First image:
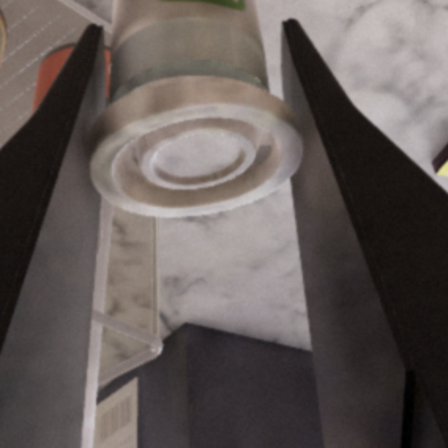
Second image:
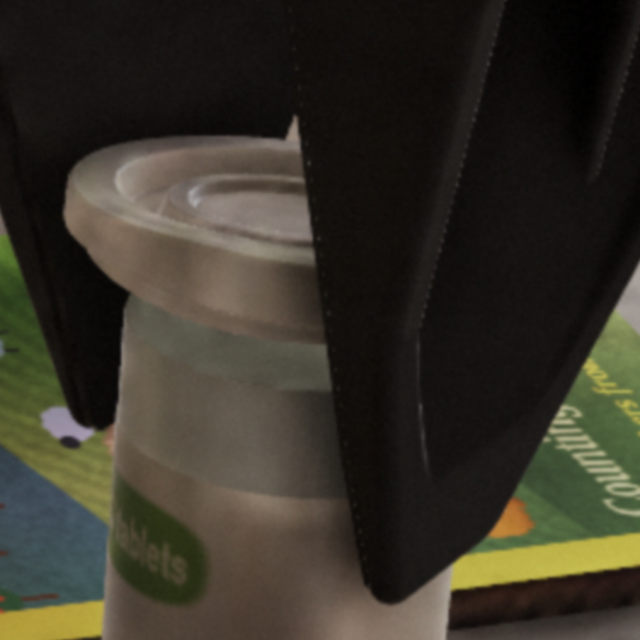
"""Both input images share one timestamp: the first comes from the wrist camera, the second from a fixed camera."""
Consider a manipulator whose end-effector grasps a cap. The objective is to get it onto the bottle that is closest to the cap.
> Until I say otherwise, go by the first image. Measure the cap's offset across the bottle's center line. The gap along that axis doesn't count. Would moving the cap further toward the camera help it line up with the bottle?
No

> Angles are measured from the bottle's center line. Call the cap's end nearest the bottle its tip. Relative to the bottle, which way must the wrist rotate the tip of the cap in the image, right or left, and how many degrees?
Left, 2 degrees

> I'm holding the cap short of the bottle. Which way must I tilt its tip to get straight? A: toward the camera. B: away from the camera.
B
